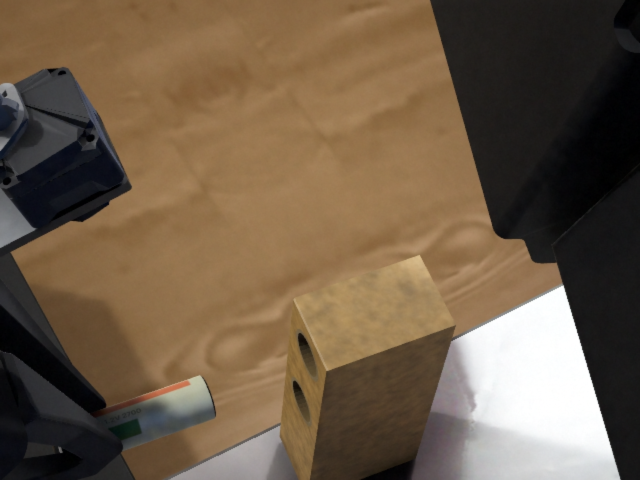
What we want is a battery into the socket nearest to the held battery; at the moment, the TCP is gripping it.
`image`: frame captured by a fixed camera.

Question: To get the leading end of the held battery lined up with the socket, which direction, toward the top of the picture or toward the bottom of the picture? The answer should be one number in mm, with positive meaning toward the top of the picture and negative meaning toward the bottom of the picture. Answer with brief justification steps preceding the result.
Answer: Leading end at (209, 396), socket at (307, 355)
Gap along the axis ≈ 34.2 mm
Pushed straight in, it lands at (310, 360)
Its miss has a component of 5.9 px toward the bottom of the picture
Scale that way ≈ 3.17 px/mm
Offset = 5.9 / 3.17 = 1.9 mm
Answer: 1.9
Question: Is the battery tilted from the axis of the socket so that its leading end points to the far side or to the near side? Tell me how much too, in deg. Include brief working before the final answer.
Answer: If it were straight, the battery would be seen about 81° from end-on
It's seen about 80° from end-on
Its tail end leans 81 - 80 = 1° to the near side, so its leading end points to the far side
Answer: 1° to the far side
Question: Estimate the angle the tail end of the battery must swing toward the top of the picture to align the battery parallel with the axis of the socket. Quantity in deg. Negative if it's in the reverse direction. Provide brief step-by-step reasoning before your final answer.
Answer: Leading end at (209, 396)
50 mm back along its center line: (53, 450)
If it were straight, that would be at (53, 451)
The difference has a component of 0.6 px toward the top of the picture
At about 3.33 px/mm, that's 0.6 / 3.33 = 0.2 mm
Its tail end leans asin(0.2 / 50) = 0° that way
Answer: 0
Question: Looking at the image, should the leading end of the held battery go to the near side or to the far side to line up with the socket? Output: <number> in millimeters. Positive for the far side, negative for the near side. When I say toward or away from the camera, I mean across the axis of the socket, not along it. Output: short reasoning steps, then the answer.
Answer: Leading end at (209, 396), socket at (307, 355)
Gap along the axis ≈ 34.2 mm
Pushed straight in, it lands at (310, 360)
Its miss has a component of 1.4 px to the near side
Scale that way ≈ 0.69 px/mm
Offset = 1.4 / 0.69 = 2.0 mm
Answer: 2.0
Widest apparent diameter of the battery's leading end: 46 px
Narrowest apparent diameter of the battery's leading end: 8 px
